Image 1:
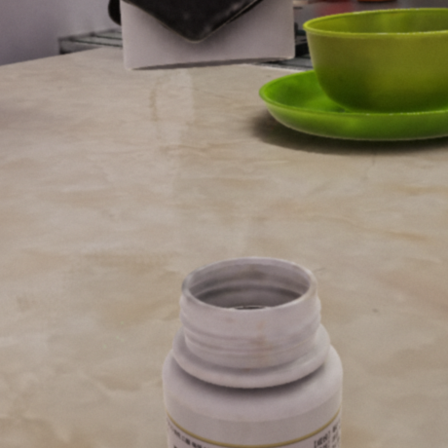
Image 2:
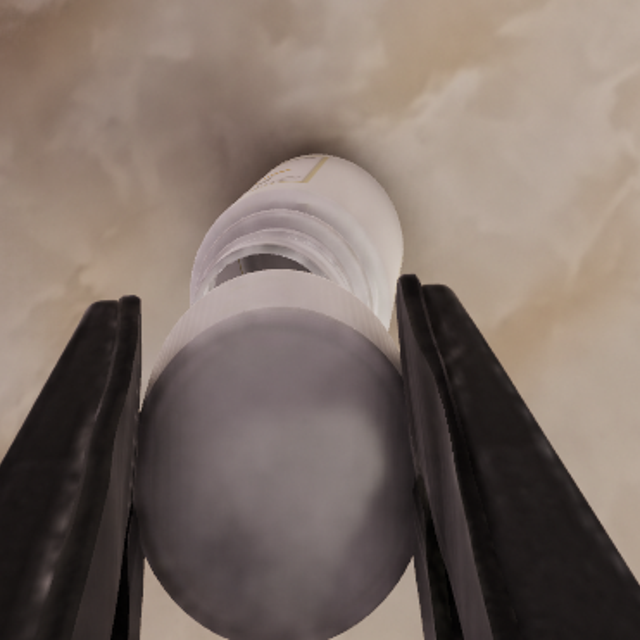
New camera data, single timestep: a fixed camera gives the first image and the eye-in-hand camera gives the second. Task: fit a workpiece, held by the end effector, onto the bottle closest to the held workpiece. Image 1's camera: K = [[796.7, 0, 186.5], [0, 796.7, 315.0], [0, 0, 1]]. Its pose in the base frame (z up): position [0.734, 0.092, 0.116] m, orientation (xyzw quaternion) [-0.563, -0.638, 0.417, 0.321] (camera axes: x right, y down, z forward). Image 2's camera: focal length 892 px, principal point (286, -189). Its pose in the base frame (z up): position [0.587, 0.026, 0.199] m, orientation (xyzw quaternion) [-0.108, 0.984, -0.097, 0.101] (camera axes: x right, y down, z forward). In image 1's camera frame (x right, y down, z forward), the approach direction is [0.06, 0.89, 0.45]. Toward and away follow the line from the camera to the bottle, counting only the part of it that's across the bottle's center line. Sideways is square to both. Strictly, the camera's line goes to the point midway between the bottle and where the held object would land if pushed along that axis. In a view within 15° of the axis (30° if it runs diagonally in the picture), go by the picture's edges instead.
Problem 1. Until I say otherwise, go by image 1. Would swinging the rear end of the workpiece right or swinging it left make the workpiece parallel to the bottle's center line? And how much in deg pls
right, 1°
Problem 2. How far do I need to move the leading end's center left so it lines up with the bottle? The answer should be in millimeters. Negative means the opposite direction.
-5.4
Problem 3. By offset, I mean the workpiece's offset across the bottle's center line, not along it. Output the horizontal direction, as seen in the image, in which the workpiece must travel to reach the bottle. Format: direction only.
right
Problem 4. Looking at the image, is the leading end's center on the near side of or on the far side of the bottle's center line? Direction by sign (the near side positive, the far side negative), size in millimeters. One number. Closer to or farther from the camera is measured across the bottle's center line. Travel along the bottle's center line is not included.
-8.2
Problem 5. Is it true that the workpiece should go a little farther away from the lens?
No
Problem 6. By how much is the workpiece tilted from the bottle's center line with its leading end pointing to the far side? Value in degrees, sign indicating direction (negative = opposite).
-11
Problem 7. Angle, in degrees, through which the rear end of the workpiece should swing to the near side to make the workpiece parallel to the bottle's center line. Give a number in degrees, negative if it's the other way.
11
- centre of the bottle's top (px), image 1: (248, 281)
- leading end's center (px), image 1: (209, 64)
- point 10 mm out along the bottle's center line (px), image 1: (247, 229)
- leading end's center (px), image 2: (279, 413)
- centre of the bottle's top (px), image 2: (267, 334)
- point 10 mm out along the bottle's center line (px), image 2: (252, 359)
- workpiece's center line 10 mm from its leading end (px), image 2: (279, 460)
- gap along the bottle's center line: 36.9 mm
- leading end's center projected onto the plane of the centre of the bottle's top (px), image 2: (325, 304)
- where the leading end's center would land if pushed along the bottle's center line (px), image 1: (218, 265)
